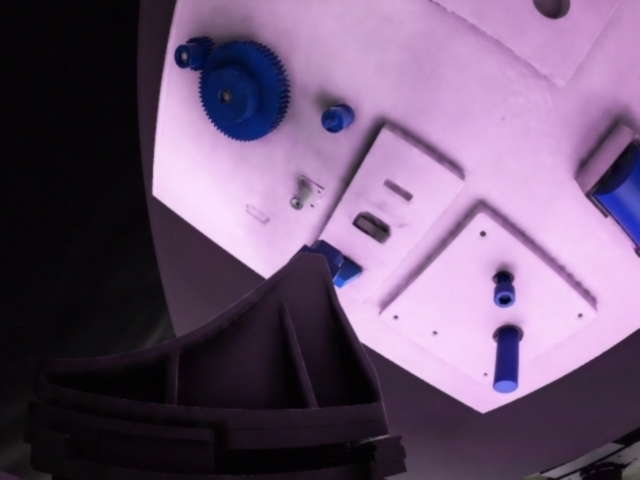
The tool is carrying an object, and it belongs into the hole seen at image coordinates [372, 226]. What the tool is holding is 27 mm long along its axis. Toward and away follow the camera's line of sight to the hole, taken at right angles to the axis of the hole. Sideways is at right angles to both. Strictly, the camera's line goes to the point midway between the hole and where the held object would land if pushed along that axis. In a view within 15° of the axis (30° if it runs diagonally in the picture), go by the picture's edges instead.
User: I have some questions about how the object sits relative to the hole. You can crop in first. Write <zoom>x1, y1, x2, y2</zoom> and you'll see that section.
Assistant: <zoom>280, 170, 420, 310</zoom>
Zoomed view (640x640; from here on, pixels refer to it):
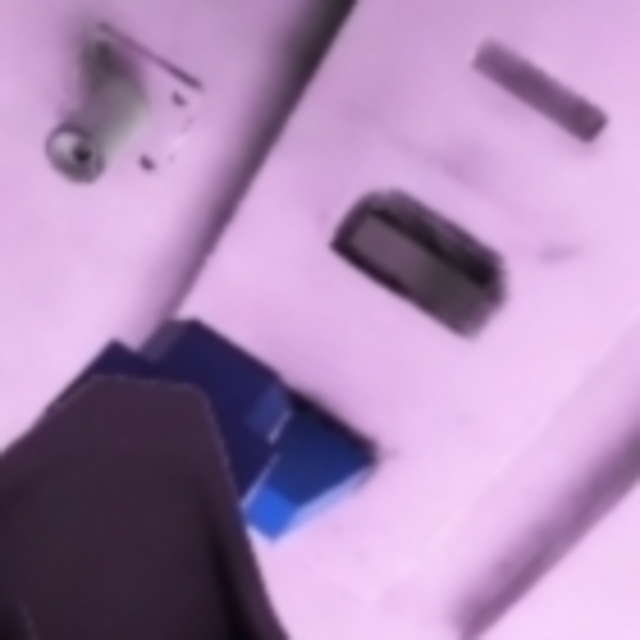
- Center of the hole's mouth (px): (424, 259)
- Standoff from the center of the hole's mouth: 33.0 mm
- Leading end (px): (223, 371)
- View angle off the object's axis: 44°
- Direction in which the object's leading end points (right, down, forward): [0.46, -0.51, 0.73]
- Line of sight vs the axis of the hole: 36°
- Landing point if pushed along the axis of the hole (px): (325, 225)
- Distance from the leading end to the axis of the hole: 13.6 mm
